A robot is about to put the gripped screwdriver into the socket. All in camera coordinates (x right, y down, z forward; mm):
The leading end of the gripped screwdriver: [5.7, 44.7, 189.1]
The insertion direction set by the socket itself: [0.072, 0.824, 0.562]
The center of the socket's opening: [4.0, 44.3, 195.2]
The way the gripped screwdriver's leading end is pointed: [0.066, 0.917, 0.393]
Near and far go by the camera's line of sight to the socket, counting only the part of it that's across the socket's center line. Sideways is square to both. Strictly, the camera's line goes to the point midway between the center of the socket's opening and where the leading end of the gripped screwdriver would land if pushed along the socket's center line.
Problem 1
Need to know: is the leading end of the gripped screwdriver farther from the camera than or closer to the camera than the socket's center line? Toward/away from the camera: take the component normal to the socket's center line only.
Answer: closer
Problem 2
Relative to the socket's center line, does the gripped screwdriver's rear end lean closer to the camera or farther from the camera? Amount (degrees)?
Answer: farther, 11 deg
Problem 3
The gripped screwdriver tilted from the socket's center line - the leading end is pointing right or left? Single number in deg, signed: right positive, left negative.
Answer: -1
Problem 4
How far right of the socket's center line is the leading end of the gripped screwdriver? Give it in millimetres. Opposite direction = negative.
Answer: 2
